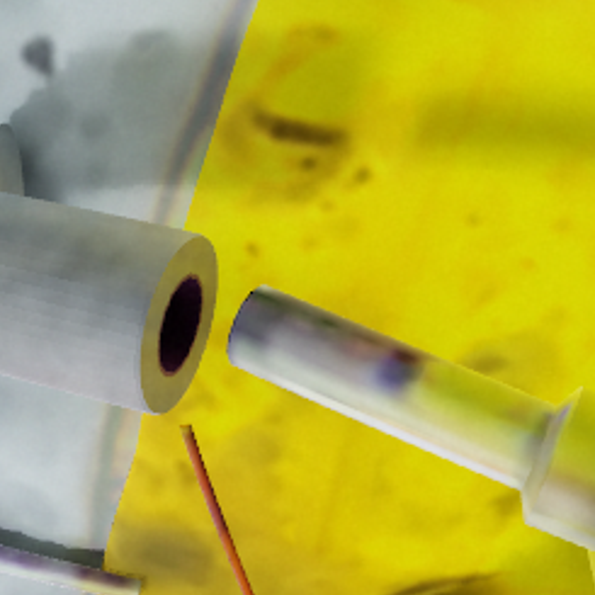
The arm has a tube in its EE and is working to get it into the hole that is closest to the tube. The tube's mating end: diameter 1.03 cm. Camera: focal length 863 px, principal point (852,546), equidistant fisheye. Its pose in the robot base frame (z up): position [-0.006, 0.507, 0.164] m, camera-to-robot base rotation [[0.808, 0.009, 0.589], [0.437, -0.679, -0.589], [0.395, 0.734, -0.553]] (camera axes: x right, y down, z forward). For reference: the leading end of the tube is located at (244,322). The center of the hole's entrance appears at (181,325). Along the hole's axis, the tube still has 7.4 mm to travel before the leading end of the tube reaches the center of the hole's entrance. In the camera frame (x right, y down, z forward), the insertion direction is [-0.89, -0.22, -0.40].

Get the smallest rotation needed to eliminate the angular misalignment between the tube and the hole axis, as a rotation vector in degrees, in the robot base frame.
[-2, 5, 6]

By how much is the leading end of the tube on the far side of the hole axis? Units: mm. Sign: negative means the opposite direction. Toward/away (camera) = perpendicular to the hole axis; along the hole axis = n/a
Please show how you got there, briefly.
Leading end at (244,322), hole at (181,325)
Gap along the axis ≈ 7.4 mm
Pushed straight in, it lands at (192,309)
Its miss has a component of 7.0 px to the far side
Scale that way ≈ 3.08 px/mm
Offset = 7.0 / 3.08 = 2.3 mm
Answer: 2.3

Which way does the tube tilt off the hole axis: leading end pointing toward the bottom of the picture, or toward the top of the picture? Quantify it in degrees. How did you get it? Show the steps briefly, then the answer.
Leading end at (244,322)
30 mm back along its center line: (467,418)
If it were straight, that would be at (479,382)
The difference has a component of 37.8 px toward the bottom of the picture
At about 8.74 px/mm, that's 37.8 / 8.74 = 4.3 mm
Its back end leans asin(4.3 / 30) = 8° that way, so its leading end points toward the top of the picture
Answer: up, 8 deg

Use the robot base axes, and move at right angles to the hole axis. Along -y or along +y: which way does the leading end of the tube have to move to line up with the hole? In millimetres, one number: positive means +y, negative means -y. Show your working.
Move toward the bottom of the picture ≈ 2.0 mm, along [-0.17, -0.81, 0.56]
Move to the far side ≈ -2.3 mm, along [0.24, -0.59, -0.77]
y: 2.0 × -0.81 + -2.3 × -0.59 = -0.3 mm
Answer: -0.3

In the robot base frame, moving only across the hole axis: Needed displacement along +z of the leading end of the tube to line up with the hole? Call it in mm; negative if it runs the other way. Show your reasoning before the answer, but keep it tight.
Move toward the bottom of the picture ≈ 2.0 mm, along [-0.17, -0.81, 0.56]
Move to the far side ≈ -2.3 mm, along [0.24, -0.59, -0.77]
z: 2.0 × 0.56 + -2.3 × -0.77 = 2.9 mm
Answer: 2.9

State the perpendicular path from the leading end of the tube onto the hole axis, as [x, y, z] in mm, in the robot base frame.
[-0.9, -0.3, 2.9]
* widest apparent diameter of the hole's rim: 98 px
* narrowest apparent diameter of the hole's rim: 35 px
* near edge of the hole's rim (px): (162,321)
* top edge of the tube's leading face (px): (262,282)
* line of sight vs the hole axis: 67 deg
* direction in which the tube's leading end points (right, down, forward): [-0.84, -0.36, -0.40]
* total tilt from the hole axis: 8 deg
